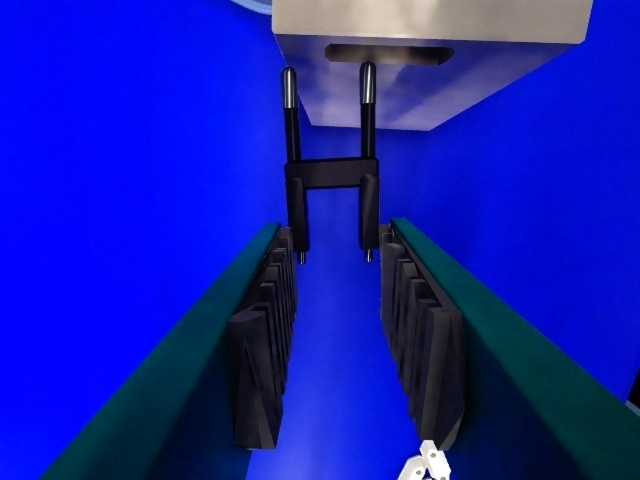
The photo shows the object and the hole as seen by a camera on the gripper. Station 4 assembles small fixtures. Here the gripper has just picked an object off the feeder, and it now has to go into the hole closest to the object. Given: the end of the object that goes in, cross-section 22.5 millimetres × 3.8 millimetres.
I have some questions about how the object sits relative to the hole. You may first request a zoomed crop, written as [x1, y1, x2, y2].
[140, 0, 530, 390]
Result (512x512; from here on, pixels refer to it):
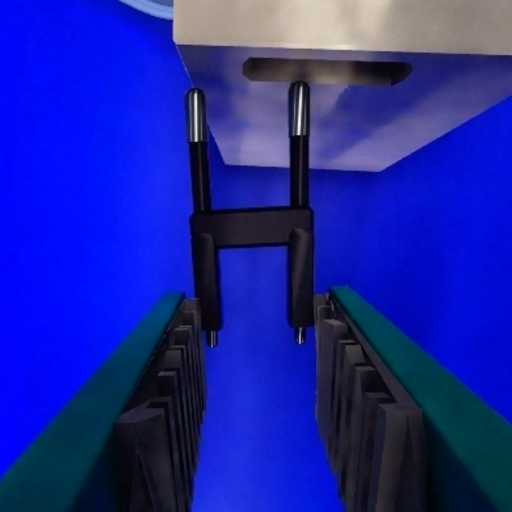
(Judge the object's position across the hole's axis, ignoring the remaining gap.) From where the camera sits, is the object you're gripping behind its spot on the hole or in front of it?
Behind
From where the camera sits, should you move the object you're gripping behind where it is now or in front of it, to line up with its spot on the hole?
In front
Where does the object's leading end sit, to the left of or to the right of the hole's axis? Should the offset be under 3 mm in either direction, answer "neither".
left
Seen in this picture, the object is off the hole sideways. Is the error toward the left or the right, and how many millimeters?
Toward the left, 13.3 mm
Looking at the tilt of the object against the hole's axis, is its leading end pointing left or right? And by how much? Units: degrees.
left, 5.6°
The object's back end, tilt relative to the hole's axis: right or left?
right
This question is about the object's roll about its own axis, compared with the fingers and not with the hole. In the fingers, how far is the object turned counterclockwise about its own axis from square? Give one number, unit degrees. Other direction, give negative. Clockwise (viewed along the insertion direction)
0.6
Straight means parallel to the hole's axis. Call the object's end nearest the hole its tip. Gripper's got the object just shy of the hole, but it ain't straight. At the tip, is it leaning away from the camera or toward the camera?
Toward
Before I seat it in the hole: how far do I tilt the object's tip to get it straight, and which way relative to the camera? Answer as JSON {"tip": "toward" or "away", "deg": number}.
{"tip": "away", "deg": 5.3}
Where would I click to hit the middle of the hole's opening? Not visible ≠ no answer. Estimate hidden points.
(324, 72)
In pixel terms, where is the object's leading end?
(246, 84)
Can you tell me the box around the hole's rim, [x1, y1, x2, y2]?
[241, 57, 412, 85]
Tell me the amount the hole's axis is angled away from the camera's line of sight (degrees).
68.2°
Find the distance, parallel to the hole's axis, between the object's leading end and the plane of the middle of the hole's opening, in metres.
0.0011 m
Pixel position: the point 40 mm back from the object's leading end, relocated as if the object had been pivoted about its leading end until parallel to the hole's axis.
(233, 305)
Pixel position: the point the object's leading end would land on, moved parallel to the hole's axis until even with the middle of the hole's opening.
(246, 78)
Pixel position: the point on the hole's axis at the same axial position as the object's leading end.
(323, 79)
